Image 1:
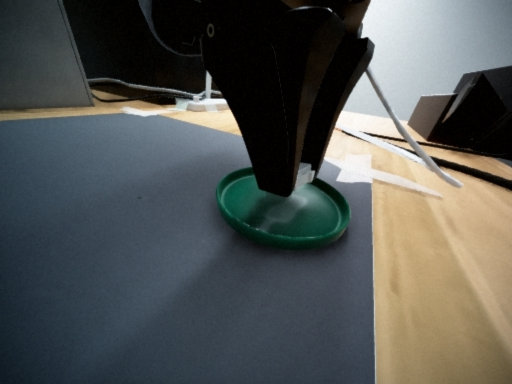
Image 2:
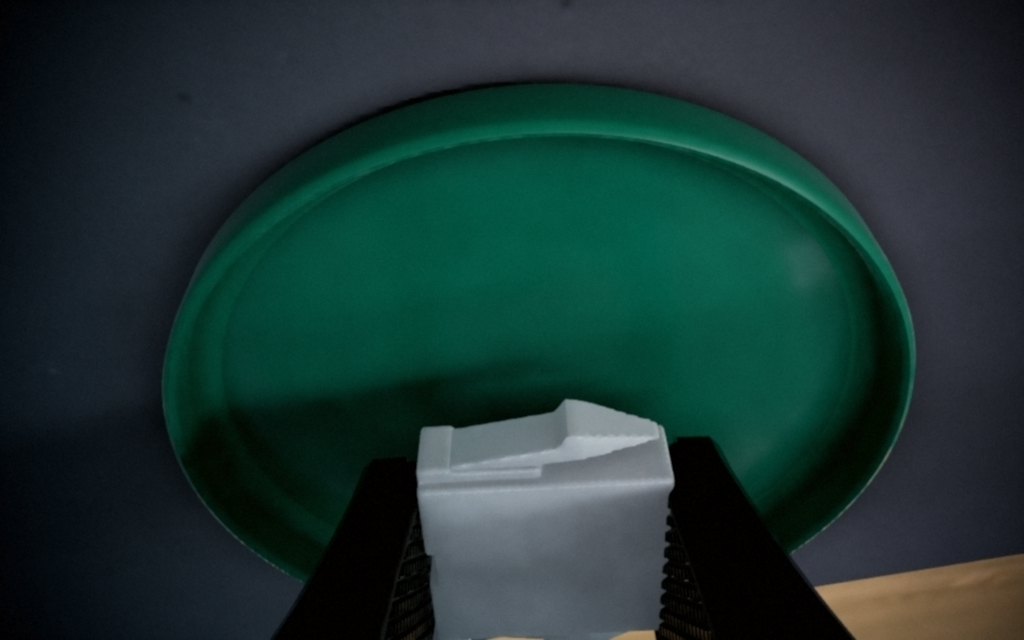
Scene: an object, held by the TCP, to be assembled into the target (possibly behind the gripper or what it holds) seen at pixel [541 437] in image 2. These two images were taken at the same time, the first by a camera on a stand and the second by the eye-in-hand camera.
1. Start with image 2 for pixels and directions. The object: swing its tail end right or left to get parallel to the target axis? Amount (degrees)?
right, 1°

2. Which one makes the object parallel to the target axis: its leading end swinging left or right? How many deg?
left, 1°

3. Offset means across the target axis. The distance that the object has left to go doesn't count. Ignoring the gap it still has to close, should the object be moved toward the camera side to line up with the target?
Yes

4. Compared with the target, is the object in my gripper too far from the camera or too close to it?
It's too far from the camera.

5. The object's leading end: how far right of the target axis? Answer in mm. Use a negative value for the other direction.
0.0

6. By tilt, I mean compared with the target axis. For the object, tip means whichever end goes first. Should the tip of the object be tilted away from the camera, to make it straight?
No

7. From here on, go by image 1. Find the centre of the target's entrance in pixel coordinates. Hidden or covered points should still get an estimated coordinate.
[282, 191]

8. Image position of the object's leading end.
[286, 180]

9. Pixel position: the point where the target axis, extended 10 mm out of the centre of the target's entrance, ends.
[285, 178]

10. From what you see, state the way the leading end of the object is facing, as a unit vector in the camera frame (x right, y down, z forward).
[0.06, 0.91, 0.41]

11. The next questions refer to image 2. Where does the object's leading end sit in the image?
[546, 505]

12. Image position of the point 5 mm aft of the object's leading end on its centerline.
[548, 536]

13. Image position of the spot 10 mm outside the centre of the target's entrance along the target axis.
[546, 506]

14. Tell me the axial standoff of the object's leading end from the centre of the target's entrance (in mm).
9.0 mm

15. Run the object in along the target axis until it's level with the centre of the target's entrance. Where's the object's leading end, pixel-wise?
[542, 444]

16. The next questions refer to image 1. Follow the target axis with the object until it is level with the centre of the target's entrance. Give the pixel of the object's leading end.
[283, 192]
